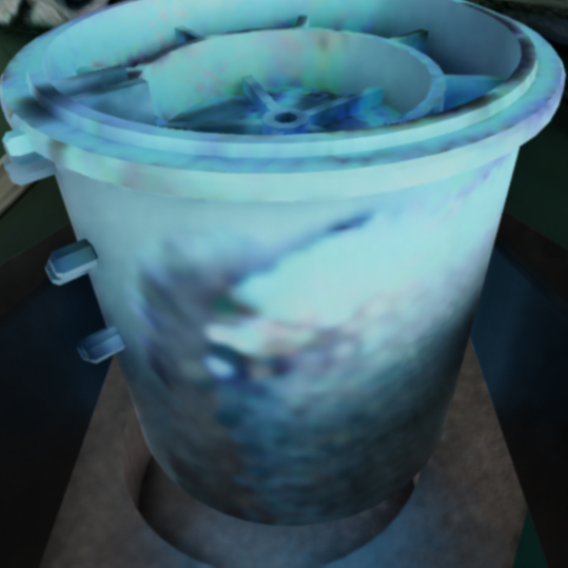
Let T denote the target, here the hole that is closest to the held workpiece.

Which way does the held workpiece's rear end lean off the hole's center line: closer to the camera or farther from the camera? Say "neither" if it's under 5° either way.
Closer
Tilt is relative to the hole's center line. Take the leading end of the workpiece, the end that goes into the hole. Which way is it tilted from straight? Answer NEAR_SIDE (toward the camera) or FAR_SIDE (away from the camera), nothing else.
FAR_SIDE
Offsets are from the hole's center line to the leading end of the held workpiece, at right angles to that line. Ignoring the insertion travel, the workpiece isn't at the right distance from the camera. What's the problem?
It's too close to the camera.
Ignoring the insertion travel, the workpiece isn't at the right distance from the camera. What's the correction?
Move it farther from the camera.
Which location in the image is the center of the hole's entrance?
x=274, y=417
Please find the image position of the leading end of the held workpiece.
x=293, y=368
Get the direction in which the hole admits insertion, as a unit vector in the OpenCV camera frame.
[0.01, 0.87, 0.50]
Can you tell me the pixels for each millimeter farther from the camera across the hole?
4.2
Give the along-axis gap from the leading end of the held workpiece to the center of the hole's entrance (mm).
16.9
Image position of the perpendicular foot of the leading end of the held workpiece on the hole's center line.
x=270, y=351
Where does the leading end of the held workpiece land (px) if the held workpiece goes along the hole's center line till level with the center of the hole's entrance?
x=295, y=436
